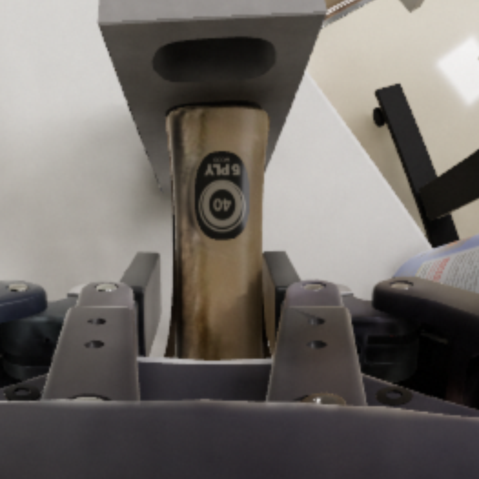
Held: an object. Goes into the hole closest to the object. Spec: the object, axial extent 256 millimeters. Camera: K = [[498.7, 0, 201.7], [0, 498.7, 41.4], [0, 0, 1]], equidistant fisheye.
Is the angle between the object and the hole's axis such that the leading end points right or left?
Right
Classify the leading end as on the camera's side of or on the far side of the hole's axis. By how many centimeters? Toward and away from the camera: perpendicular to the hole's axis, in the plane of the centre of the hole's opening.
1.11 cm to the camera's side
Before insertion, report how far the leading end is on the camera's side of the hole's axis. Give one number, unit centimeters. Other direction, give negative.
1.11
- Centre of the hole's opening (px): [213, 116]
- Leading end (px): [217, 117]
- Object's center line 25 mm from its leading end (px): [216, 193]
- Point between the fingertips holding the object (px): [211, 284]
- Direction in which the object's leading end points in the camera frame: [0.02, -0.87, 0.50]
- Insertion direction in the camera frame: [-0.05, -0.87, 0.50]
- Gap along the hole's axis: 0.48 cm
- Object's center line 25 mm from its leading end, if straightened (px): [223, 192]
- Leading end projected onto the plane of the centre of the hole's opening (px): [217, 103]
